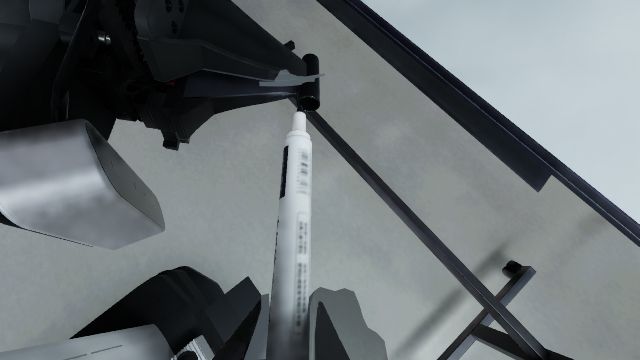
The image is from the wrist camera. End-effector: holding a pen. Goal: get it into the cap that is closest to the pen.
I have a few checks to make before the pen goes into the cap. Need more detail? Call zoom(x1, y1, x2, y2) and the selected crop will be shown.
zoom(260, 60, 360, 160)
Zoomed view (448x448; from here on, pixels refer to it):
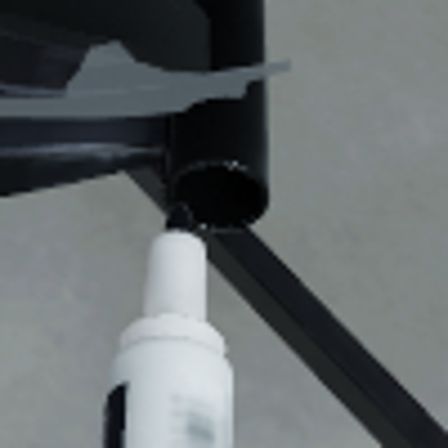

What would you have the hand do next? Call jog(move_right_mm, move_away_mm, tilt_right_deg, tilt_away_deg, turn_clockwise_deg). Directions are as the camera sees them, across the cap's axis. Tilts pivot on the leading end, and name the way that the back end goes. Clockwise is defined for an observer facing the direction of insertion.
jog(4.8, 2.0, -1, 3, 0)

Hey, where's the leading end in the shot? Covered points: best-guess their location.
(179, 205)

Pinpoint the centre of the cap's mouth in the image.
(216, 199)

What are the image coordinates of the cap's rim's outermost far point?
(214, 227)

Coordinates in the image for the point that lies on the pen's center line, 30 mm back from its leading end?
(170, 396)

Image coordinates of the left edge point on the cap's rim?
(172, 195)

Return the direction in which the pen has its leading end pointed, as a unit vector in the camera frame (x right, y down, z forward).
[0.00, -0.89, 0.45]

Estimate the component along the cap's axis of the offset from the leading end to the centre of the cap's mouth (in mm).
3.3 mm

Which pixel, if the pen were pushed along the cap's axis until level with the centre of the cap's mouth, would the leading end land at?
(180, 185)
